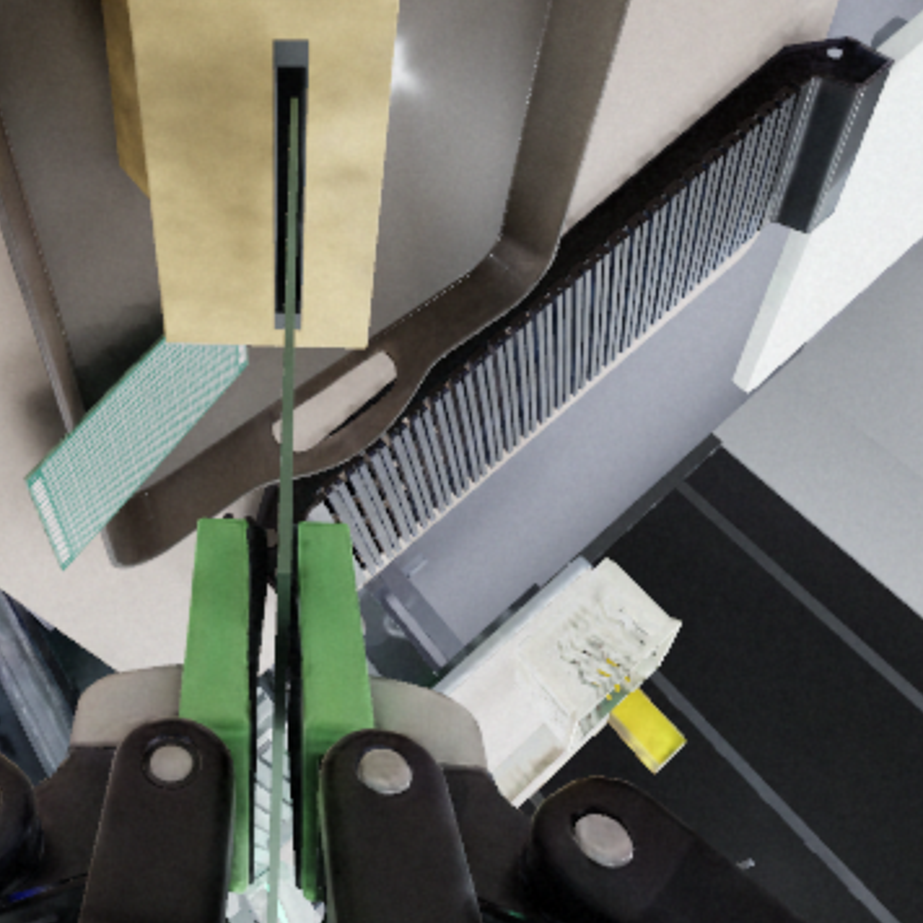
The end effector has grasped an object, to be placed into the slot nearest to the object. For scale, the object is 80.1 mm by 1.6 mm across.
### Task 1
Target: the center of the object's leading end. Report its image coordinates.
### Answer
(289, 250)
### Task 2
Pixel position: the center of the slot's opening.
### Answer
(289, 203)
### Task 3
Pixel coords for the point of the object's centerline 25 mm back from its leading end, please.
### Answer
(288, 319)
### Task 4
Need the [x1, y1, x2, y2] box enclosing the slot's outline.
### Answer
[275, 66, 306, 313]
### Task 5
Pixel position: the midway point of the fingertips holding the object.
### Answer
(274, 585)
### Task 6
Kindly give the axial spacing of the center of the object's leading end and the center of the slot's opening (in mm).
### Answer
14.4 mm
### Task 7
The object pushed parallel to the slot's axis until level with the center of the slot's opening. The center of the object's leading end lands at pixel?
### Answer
(289, 205)
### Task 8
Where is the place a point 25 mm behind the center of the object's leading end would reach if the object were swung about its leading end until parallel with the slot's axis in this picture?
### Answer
(290, 338)
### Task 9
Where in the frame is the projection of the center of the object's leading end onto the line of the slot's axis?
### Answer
(289, 248)
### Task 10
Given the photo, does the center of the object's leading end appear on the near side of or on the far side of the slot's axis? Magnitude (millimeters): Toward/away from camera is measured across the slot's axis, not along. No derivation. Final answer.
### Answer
far side, 0.8 mm
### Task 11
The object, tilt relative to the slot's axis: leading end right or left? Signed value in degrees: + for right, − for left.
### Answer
1
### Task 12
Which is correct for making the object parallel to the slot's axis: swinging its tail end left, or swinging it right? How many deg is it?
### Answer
right, 1°
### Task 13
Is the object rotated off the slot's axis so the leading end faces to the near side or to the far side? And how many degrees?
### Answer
far side, 13°
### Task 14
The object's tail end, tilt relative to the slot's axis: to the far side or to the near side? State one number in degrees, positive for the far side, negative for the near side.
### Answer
-13
